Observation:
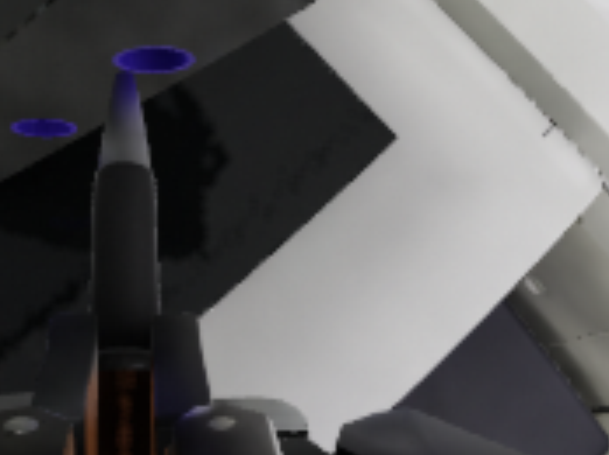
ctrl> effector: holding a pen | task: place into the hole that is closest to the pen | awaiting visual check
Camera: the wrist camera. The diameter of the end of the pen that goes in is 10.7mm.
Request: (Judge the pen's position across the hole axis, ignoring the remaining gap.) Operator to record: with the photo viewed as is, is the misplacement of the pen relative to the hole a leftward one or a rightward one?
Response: Leftward

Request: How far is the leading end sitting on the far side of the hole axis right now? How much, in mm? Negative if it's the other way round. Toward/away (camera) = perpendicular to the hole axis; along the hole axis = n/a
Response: 2

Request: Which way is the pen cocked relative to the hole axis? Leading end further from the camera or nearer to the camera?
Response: Further

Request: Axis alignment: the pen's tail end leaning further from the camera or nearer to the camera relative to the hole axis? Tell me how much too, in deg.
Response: Nearer, 11°
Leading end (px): (124, 75)
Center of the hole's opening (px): (153, 60)
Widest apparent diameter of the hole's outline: 69 px
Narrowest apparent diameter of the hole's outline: 23 px
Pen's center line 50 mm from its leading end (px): (124, 351)
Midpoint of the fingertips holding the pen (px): (124, 374)
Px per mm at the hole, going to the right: 5.7
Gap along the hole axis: 2 mm
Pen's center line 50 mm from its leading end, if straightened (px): (124, 361)
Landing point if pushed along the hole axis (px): (124, 63)
